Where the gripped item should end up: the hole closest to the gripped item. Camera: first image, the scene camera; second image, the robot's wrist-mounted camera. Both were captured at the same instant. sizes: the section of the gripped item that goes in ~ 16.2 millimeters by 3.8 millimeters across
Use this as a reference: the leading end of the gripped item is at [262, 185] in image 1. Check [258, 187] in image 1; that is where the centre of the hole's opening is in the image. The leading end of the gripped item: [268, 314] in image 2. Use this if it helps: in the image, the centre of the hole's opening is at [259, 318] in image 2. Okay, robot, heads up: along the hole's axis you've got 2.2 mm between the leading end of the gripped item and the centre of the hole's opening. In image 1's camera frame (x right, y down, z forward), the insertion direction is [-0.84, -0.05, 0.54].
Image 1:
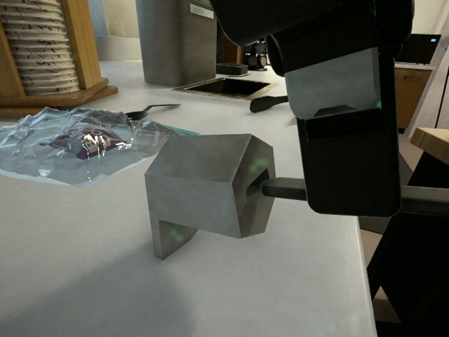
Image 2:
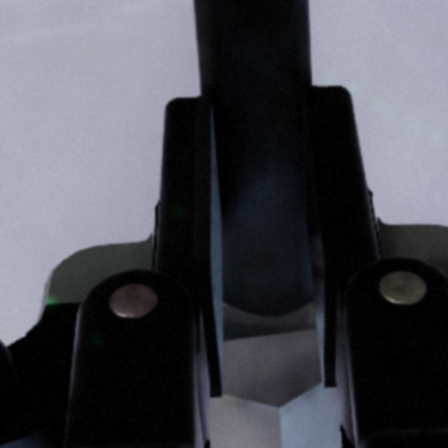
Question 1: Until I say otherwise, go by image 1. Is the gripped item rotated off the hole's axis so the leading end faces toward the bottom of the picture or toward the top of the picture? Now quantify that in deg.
0°
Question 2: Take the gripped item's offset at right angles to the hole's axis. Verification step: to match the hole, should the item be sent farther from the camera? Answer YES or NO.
YES
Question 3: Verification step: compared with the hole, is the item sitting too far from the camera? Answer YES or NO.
NO
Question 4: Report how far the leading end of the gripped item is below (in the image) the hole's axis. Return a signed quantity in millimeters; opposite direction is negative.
-1.0
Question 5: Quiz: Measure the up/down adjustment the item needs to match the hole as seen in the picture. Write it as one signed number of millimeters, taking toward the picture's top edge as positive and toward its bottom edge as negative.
-1.0 mm
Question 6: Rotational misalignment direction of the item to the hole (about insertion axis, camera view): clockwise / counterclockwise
clockwise
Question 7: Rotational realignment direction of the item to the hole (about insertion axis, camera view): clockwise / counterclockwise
counterclockwise
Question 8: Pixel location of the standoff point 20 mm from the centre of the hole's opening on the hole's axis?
[313, 192]
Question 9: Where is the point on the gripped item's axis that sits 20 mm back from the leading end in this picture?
[319, 190]
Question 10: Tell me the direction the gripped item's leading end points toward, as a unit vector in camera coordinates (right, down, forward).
[-0.84, -0.04, 0.54]
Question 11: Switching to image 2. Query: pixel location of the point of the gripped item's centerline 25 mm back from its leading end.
[262, 182]
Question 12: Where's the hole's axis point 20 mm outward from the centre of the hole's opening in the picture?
[253, 217]
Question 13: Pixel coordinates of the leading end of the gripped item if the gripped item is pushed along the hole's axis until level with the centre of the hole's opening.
[269, 324]
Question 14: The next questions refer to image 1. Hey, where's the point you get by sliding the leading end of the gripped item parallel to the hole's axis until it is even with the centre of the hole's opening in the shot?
[257, 184]
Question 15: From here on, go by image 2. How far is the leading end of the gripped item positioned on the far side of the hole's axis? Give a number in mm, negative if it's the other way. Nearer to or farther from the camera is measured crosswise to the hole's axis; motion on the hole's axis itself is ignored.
-1.7
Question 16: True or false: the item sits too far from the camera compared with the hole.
False
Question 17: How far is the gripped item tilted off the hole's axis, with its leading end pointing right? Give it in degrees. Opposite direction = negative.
0
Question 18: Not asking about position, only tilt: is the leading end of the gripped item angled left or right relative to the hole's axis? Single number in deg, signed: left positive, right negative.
0
